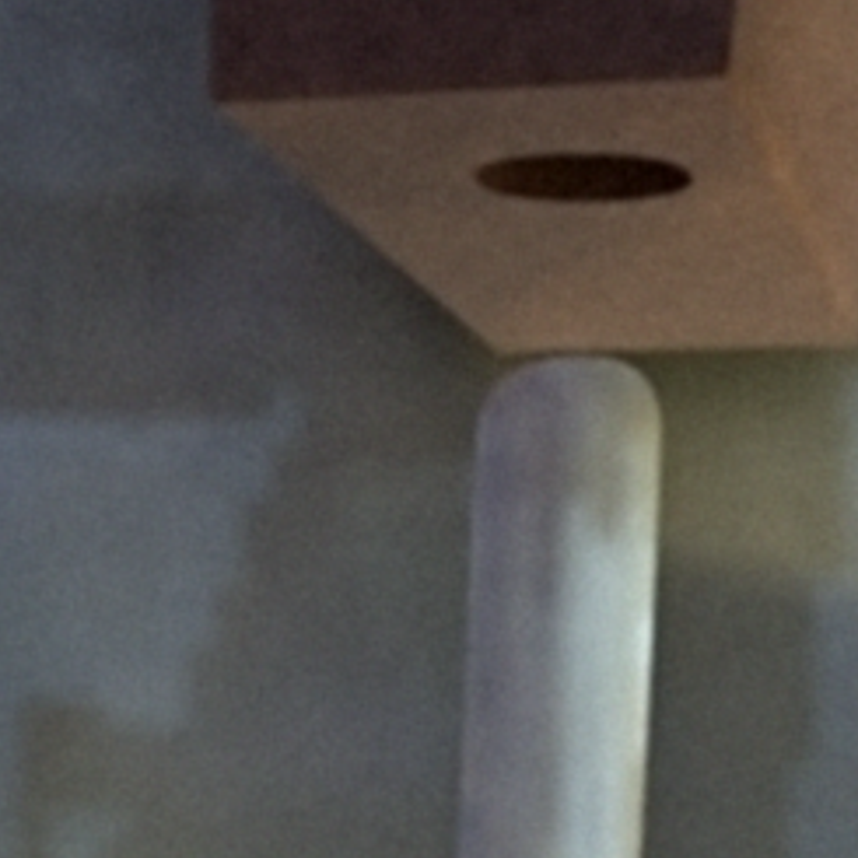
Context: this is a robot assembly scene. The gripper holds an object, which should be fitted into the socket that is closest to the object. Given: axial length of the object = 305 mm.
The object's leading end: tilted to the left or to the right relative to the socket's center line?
Left
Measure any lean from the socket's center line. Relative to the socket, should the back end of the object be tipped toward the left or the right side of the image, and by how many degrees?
Toward the left side, 2.6 degrees
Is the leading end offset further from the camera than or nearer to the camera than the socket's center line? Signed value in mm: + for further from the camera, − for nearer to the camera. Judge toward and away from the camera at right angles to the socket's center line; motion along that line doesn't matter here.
-2.3
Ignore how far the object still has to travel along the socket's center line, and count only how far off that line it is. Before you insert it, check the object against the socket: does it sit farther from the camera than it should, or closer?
Closer
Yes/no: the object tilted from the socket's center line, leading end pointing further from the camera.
Yes
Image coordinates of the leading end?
(571, 364)
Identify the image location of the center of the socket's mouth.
(582, 178)
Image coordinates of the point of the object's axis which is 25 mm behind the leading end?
(555, 791)
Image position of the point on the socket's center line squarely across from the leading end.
(566, 371)
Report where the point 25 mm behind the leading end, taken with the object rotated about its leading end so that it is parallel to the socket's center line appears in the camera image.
(536, 798)
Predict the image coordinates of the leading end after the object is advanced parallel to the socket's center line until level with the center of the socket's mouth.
(588, 168)
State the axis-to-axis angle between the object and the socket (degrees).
9.6 deg
